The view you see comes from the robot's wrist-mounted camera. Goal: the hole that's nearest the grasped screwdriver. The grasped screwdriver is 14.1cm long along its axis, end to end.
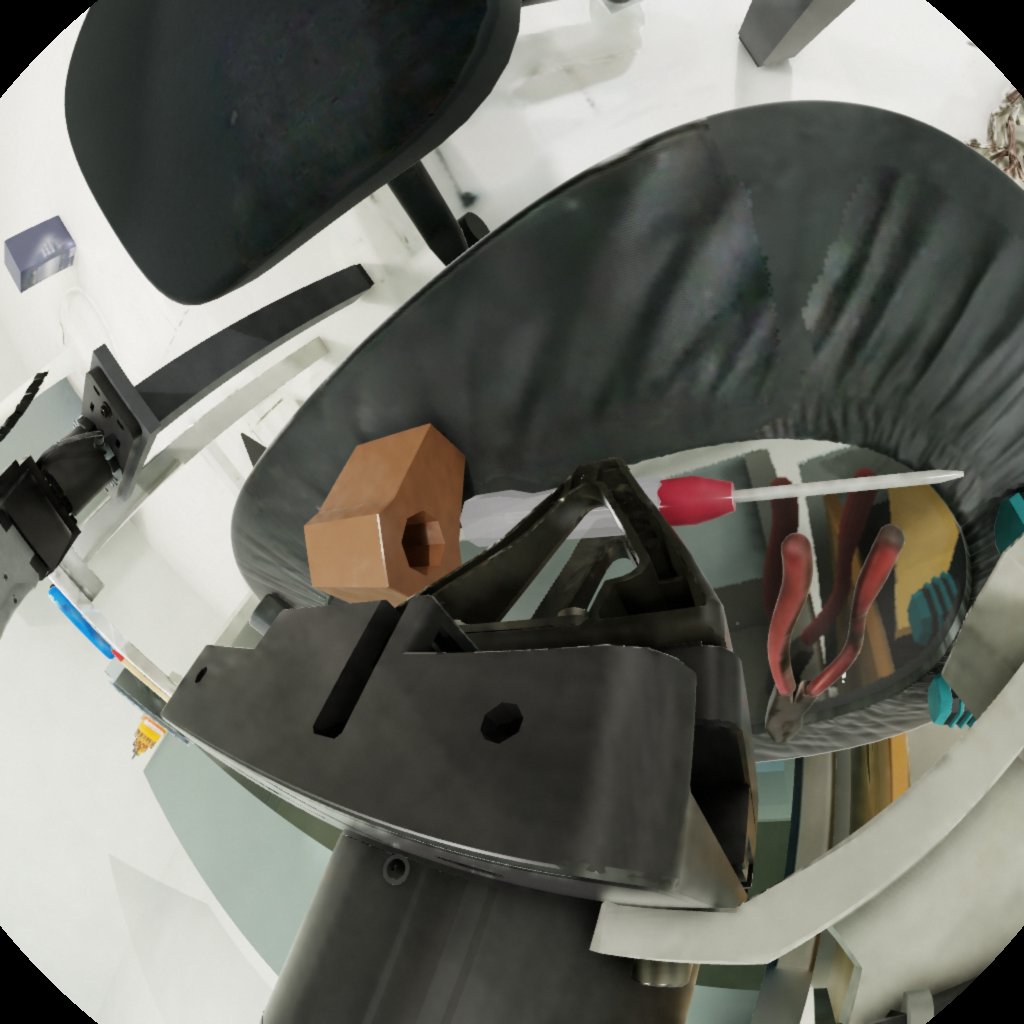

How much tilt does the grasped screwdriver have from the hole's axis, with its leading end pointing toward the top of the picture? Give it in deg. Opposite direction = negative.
1
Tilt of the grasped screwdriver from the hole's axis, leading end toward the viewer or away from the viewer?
Away
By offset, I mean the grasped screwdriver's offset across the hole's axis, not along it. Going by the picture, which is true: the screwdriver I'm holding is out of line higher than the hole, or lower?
higher
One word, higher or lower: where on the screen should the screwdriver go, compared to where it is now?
lower
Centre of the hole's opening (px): [424, 542]
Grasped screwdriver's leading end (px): [472, 521]
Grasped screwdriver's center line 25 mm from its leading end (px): [536, 515]
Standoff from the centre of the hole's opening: 23 mm
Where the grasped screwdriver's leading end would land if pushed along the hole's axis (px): [421, 527]
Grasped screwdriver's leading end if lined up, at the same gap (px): [475, 538]
